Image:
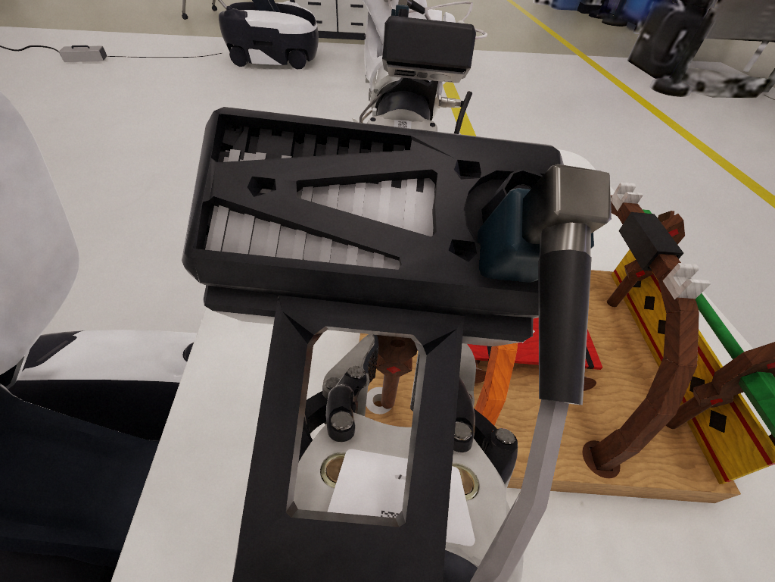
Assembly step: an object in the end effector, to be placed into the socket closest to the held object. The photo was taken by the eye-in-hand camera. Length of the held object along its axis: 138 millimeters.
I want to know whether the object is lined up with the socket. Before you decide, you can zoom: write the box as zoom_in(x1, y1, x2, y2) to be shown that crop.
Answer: zoom_in(340, 360, 440, 460)
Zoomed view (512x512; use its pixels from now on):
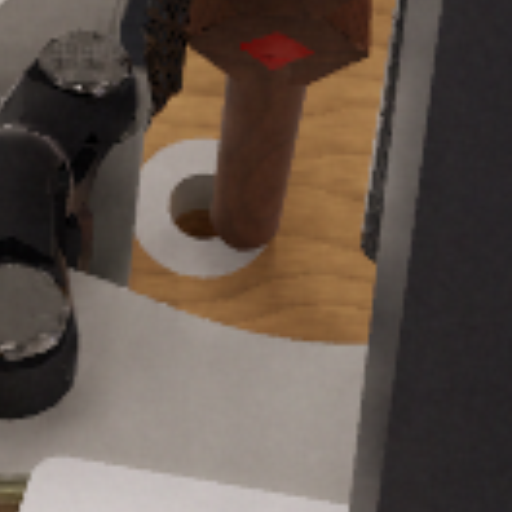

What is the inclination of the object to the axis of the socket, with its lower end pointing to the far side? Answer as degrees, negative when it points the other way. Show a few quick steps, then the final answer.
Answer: If it were straight, the object would be seen about 26° from end-on
It's seen about 20° from end-on
Its back end leans 26 - 20 = 6° to the near side, so its lower end points to the far side
Final answer: 6

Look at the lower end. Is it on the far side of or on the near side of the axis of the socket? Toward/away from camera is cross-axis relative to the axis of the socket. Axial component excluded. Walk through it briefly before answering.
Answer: Lower end at (244, 224), socket at (203, 206)
Gap along the axis ≈ 5.7 mm
Pushed straight in, it lands at (241, 240)
Its miss has a component of 29.2 px to the near side
Scale that way ≈ 5.86 px/mm
Offset = 29.2 / 5.86 = 5.0 mm
Final answer: near side

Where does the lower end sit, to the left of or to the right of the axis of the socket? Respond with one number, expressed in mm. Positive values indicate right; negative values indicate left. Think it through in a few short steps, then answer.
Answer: Lower end at (244, 224), socket at (203, 206)
Gap along the axis ≈ 5.7 mm
Pushed straight in, it lands at (241, 240)
Its miss has a component of 42.3 px right
Scale that way ≈ 6.21 px/mm
Offset = 42.3 / 6.21 = 6.8 mm
Final answer: 6.8

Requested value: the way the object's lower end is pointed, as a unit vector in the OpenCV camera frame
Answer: [-0.06, 0.61, 0.79]

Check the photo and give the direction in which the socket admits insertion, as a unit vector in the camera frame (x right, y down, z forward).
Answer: [-0.06, 0.68, 0.74]
